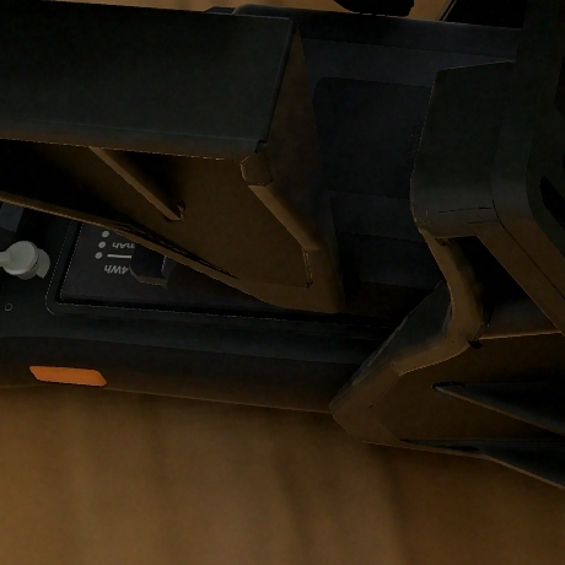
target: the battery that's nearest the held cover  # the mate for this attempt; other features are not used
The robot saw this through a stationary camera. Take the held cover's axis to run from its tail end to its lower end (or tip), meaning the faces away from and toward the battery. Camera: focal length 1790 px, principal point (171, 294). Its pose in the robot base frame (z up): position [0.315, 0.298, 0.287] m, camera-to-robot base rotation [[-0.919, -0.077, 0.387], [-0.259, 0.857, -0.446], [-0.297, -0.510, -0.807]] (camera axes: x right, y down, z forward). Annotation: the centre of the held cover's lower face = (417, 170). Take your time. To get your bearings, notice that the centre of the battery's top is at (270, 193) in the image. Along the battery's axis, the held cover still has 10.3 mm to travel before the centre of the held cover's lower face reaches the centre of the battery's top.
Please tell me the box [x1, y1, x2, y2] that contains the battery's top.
[55, 79, 489, 325]

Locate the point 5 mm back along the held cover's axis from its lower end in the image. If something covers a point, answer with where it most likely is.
(416, 154)

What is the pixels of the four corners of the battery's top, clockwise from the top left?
(126, 79), (489, 91), (436, 325), (55, 293)

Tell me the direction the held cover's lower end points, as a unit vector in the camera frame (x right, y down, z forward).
[0.15, 0.50, 0.85]

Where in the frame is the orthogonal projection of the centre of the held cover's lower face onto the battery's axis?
(255, 161)

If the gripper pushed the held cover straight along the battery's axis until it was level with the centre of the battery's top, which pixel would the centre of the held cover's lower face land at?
(427, 202)

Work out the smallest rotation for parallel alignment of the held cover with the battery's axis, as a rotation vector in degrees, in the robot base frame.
[0, 9, 0]

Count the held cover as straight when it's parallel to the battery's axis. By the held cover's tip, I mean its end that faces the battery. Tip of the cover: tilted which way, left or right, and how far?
8° to the left

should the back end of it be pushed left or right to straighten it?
left

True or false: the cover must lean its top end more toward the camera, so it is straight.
False

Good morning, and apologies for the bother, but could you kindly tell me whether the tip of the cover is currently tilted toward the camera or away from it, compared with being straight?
Away

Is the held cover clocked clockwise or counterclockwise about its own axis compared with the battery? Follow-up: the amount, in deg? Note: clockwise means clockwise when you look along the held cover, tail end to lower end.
counterclockwise, 1°

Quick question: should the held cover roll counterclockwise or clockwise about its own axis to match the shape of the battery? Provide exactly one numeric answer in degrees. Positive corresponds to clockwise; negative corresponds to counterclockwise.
+1

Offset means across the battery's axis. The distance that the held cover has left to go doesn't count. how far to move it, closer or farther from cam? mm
farther, 15.2 mm

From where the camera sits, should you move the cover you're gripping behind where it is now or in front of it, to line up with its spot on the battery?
Behind

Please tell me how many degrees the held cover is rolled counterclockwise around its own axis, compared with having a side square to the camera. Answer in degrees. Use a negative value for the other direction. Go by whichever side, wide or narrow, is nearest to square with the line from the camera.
-13

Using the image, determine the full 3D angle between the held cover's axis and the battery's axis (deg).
9°
